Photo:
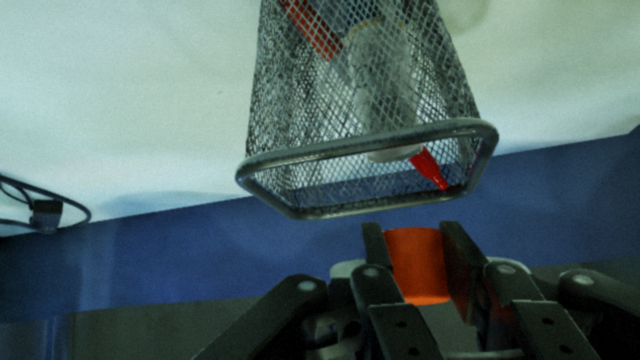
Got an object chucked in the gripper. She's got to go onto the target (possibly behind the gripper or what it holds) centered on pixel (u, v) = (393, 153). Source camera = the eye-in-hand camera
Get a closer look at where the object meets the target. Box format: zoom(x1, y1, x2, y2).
zoom(270, 80, 540, 350)
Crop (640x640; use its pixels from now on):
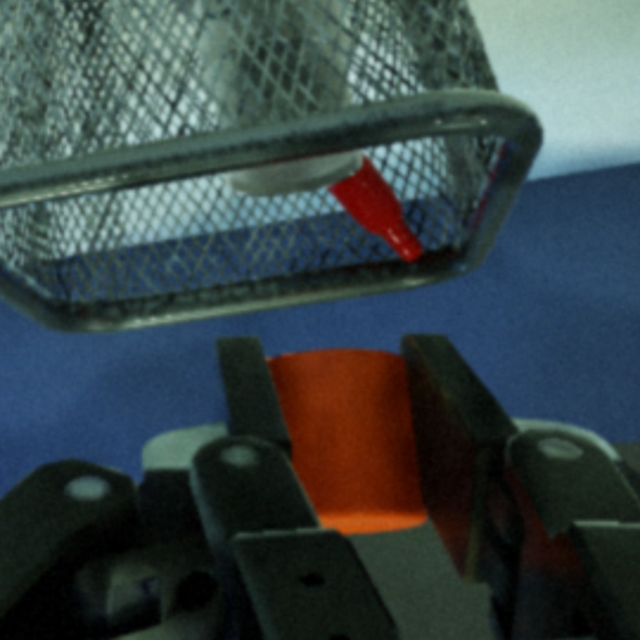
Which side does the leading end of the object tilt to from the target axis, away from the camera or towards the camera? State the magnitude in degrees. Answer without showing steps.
away, 5°
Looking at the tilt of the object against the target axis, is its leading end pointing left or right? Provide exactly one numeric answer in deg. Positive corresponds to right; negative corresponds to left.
3
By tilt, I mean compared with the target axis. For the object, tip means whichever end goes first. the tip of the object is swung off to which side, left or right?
right
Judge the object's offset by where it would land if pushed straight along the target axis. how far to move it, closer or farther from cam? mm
closer, 3.8 mm
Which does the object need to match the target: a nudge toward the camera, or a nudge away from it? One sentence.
It needs a nudge toward the camera.
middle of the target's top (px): [293, 174]
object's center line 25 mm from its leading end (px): [339, 525]
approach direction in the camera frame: [-0.10, -0.95, 0.29]
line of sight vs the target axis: 71°
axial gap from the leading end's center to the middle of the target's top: 33.3 mm
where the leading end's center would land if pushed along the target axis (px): [294, 181]
